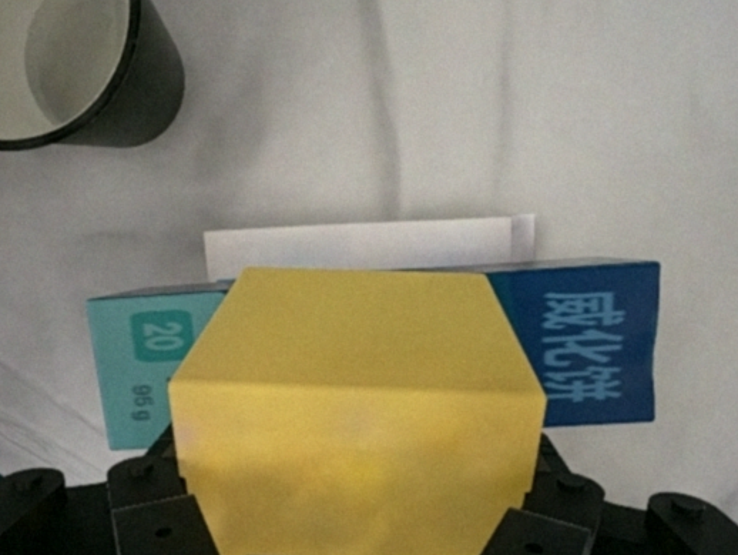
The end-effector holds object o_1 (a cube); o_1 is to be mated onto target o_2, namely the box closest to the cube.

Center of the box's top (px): [370, 361]
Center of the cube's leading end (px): [360, 375]
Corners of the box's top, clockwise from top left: [82, 299], [663, 260], [656, 424], [107, 452]
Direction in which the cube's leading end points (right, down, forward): [0.03, -0.44, 0.90]
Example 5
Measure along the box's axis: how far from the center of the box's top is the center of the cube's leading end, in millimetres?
Can't tell exactly when looking along the axis: probably 1 to 22 mm. A side view would settle it.
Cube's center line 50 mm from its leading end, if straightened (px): [354, 425]
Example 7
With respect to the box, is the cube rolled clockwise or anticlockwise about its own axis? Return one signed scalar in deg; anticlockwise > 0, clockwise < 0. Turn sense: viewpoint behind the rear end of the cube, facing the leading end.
-5.7
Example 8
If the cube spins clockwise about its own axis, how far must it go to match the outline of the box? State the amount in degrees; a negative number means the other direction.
-5.7
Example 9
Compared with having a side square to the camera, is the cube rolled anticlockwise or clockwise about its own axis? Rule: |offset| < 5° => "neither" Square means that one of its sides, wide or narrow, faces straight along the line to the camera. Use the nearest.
neither
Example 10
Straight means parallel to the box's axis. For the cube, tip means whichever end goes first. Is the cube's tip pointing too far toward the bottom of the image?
No
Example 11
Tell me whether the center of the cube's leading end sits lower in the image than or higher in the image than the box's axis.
Lower
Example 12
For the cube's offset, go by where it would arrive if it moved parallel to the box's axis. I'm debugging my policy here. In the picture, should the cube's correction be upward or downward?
Upward
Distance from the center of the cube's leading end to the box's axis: 4 mm
